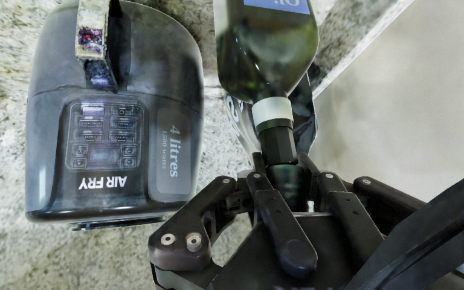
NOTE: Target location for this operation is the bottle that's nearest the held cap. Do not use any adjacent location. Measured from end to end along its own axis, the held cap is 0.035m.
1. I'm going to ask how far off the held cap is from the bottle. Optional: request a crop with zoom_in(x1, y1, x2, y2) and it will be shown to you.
zoom_in(250, 130, 350, 230)
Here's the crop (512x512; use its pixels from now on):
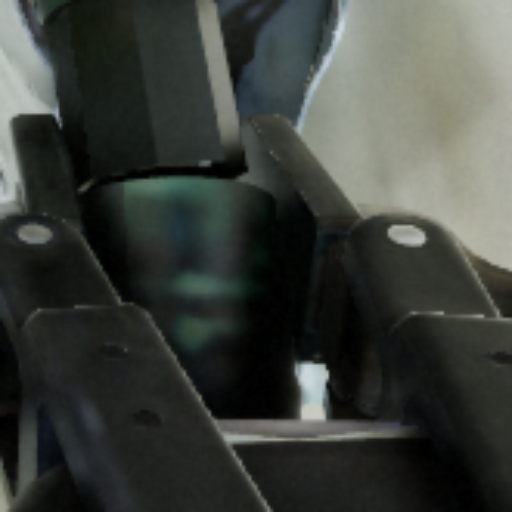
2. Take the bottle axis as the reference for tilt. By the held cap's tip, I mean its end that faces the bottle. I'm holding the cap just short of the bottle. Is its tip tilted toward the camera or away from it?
Away from the camera.
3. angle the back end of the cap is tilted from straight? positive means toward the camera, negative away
+6.1°
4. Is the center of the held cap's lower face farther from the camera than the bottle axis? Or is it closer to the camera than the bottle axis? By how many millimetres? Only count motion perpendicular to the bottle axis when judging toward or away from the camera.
Hard to tell from this view: probably between 8.0 mm closer and 2.0 mm farther. A closer look or another angle would help.
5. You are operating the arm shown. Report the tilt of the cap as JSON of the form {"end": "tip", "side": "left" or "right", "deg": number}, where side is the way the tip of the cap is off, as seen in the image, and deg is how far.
{"end": "tip", "side": "right", "deg": 4.3}
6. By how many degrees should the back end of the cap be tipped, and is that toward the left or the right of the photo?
4.3°, toward the right.
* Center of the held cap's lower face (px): (164, 209)
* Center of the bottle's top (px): (157, 183)
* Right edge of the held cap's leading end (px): (276, 202)
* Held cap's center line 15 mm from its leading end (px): (173, 313)
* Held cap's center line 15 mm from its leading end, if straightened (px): (181, 314)
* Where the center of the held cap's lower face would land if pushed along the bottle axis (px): (159, 182)
